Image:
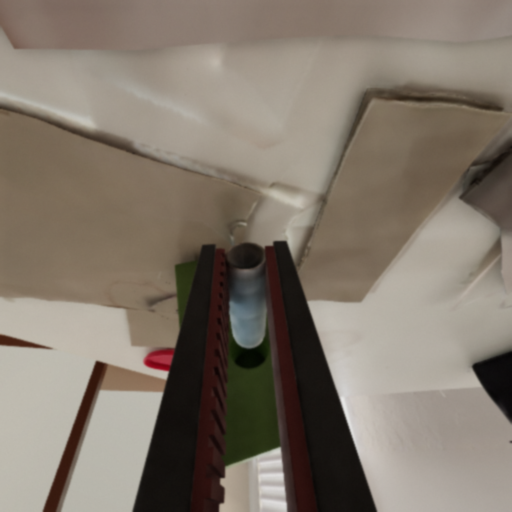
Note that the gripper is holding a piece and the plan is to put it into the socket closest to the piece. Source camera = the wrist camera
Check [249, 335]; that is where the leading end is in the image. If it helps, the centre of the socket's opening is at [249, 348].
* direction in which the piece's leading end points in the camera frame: [0.00, 0.73, 0.68]
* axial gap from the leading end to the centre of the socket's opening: 21.6 mm
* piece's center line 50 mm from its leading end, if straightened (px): [246, 273]
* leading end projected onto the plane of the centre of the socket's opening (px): [250, 351]
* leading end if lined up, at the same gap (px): [248, 332]

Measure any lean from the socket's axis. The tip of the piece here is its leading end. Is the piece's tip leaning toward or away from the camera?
It's leaning toward the camera.

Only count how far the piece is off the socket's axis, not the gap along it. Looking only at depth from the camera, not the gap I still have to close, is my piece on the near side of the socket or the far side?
It's on the near side.

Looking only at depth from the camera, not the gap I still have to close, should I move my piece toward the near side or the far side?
Toward the far side.
